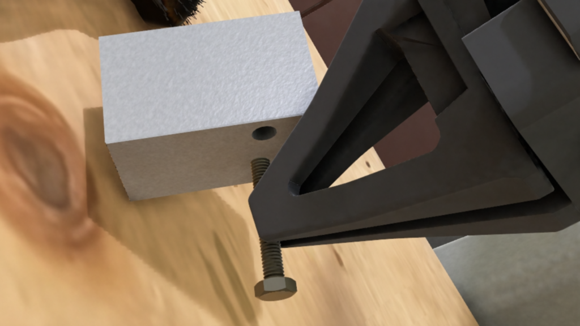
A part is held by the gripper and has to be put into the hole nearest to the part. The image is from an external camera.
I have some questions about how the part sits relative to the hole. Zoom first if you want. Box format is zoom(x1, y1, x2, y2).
zoom(190, 90, 290, 190)
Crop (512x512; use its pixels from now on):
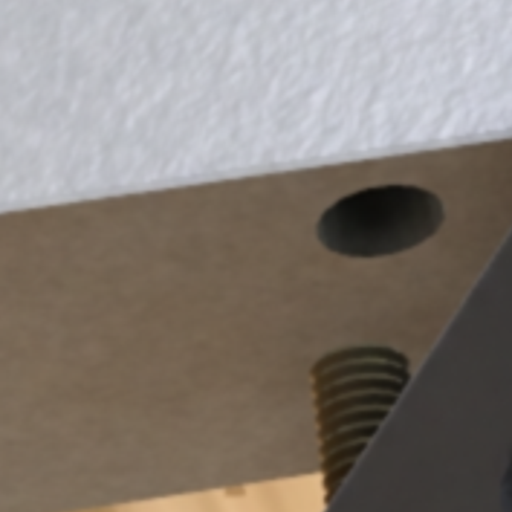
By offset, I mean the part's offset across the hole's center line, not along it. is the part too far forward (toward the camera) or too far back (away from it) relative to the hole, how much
too far forward, 4 mm
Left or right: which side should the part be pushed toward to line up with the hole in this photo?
right
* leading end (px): (358, 362)
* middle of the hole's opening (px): (380, 221)
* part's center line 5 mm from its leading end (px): (368, 440)
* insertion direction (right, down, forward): [-0.18, -0.86, 0.48]
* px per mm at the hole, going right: 16.5
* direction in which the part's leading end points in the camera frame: [-0.13, -0.89, 0.44]
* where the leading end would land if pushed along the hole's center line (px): (327, 195)
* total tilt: 4.5°
